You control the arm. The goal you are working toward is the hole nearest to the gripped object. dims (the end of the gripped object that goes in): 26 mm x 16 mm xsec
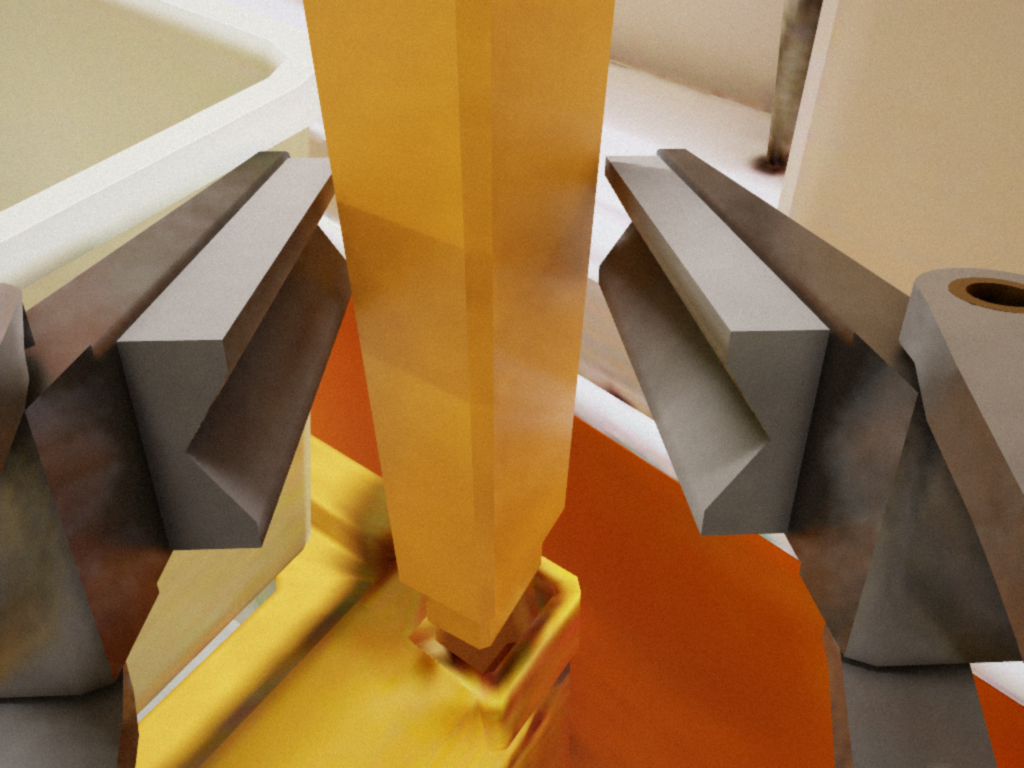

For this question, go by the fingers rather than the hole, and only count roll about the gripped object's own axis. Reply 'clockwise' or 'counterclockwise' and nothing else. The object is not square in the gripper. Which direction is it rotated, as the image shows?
clockwise

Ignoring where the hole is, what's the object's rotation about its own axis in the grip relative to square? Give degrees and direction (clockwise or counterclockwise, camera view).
32° clockwise

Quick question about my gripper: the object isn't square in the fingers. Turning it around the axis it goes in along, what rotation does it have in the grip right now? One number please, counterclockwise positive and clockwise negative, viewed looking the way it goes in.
-32°

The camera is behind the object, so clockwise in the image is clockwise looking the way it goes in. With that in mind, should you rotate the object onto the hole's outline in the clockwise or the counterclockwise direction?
Rotate it in the clockwise direction.

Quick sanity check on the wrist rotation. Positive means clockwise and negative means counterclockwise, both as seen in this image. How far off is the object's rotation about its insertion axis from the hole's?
-7°

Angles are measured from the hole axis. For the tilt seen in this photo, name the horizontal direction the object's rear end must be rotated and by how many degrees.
Left, 3°

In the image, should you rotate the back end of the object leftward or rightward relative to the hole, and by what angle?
Leftward, 3°

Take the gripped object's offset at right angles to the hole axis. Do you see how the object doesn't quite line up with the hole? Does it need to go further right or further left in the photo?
It needs to go further right.

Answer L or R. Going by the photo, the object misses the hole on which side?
L

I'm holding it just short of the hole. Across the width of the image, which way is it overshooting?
To the left.
